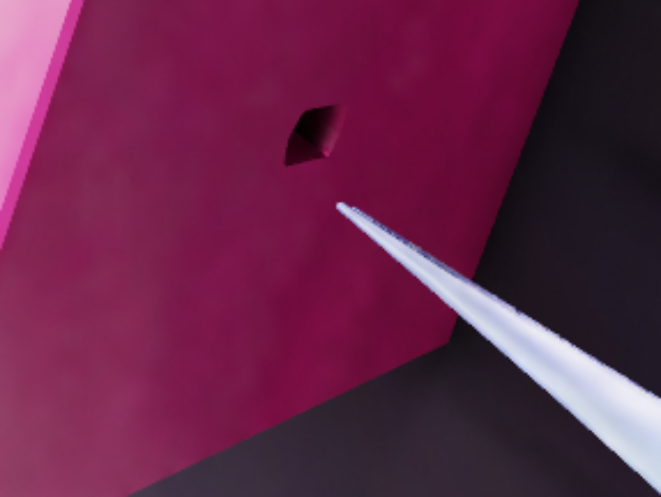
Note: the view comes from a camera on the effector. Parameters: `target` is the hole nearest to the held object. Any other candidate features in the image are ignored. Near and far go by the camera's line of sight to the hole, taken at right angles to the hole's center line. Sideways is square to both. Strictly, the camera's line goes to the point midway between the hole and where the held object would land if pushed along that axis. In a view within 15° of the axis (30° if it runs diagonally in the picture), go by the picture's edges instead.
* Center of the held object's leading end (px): [346, 207]
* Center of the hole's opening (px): [315, 134]
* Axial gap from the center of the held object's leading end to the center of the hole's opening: 10 mm
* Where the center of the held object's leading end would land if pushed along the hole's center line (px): [275, 150]
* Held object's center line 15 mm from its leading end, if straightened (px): [470, 305]

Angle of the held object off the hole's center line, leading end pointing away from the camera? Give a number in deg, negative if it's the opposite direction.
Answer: -9.6

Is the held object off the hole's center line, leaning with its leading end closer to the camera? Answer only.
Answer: Yes

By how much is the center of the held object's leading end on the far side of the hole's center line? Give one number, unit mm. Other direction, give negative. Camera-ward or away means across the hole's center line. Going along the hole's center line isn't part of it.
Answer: -4

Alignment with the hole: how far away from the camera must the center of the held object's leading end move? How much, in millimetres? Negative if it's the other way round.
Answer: +4
